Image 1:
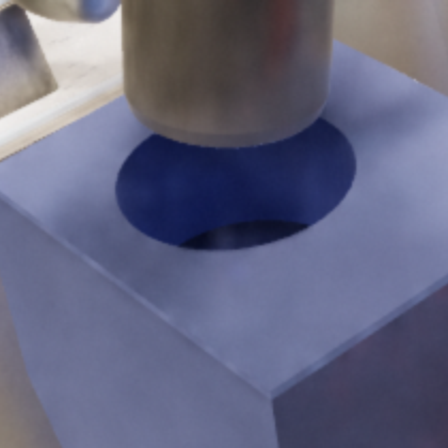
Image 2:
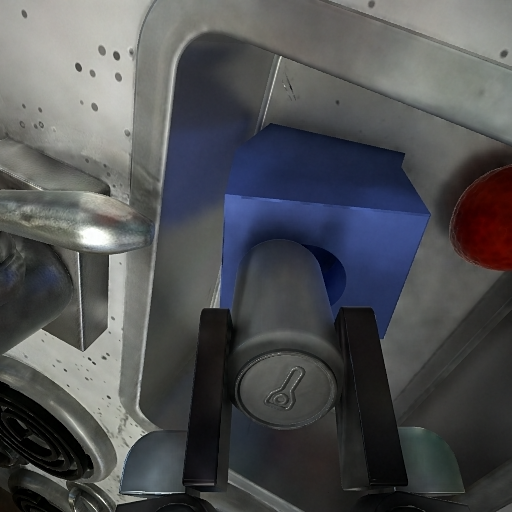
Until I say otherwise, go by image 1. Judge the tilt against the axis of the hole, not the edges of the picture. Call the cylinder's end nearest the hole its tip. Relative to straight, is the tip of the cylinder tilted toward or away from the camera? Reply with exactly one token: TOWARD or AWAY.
TOWARD

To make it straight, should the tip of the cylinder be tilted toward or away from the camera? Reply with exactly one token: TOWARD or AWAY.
AWAY

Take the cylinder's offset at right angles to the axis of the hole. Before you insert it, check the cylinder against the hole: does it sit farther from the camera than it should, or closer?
Farther

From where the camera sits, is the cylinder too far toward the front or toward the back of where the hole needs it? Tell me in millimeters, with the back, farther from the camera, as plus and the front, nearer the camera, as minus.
+11 mm

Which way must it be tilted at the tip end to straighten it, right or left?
right
